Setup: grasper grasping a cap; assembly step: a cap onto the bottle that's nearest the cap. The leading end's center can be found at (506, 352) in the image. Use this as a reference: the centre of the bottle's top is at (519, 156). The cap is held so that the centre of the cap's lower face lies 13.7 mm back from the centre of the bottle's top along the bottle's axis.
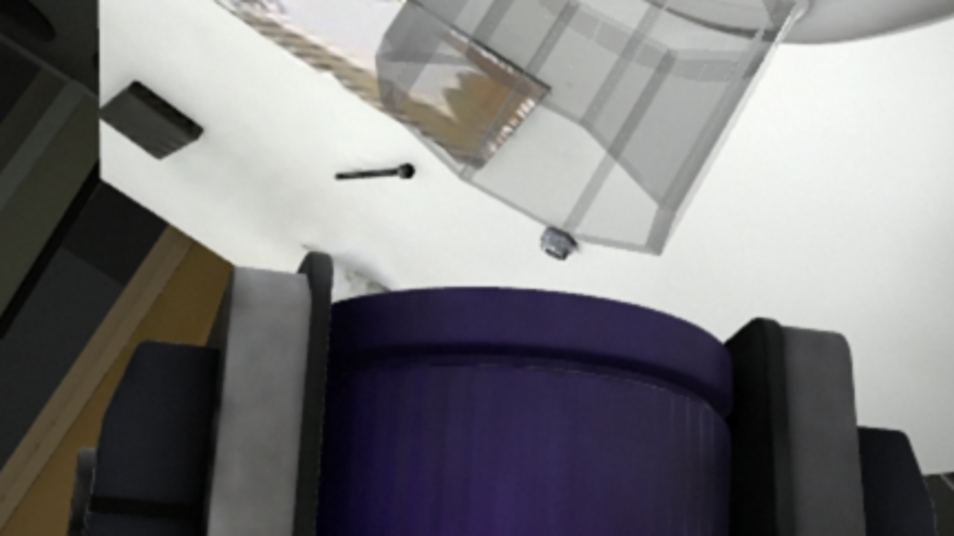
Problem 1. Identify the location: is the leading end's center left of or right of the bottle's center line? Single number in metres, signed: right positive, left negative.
0.0065

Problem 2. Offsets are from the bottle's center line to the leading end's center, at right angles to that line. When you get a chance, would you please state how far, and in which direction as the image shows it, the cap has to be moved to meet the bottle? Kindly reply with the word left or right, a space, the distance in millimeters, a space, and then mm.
left 6.5 mm

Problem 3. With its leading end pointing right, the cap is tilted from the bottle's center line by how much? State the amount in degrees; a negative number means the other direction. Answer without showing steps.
-27

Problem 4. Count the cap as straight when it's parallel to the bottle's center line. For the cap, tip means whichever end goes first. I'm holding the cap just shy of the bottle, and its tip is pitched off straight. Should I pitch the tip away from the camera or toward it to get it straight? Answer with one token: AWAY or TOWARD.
TOWARD

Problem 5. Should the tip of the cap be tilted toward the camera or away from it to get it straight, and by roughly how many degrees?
Toward the camera, 5°

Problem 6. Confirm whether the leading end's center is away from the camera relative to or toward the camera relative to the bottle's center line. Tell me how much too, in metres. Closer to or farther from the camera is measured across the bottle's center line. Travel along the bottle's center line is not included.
Toward, 0.0011 m

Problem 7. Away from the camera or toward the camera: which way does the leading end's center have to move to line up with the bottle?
Away

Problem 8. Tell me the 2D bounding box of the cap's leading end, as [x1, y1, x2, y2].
[284, 282, 731, 406]

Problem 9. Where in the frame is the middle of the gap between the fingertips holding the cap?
(508, 332)

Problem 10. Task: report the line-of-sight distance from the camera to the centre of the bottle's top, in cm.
12.4 cm

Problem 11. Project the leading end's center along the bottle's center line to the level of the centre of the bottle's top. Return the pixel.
(597, 197)
